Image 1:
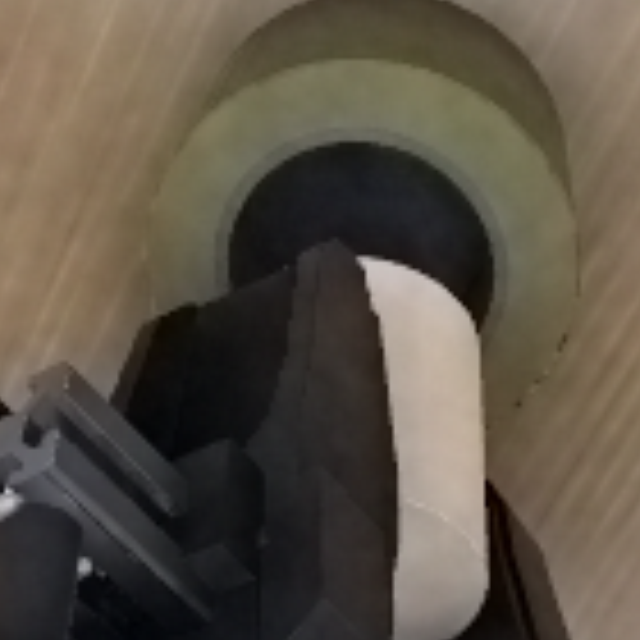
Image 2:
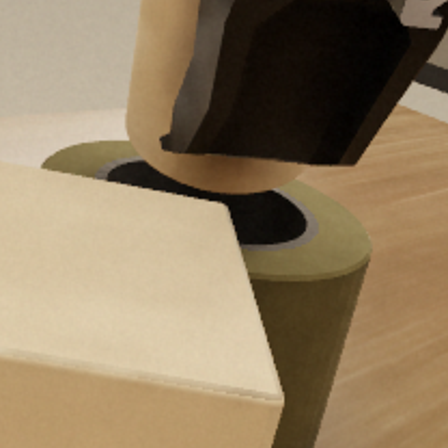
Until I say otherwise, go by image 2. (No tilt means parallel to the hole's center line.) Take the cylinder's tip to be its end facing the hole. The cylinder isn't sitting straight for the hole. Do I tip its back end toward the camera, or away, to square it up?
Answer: Away

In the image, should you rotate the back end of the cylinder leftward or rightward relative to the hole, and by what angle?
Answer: Rightward, 2°

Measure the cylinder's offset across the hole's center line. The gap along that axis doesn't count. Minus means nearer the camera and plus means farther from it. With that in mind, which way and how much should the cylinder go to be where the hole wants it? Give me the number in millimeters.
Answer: +4.1 mm

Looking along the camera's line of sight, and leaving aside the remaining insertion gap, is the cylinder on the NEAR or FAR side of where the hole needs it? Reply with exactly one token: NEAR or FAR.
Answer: NEAR

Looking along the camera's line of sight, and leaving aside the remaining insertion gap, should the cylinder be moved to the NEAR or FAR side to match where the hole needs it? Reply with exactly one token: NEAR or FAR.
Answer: FAR
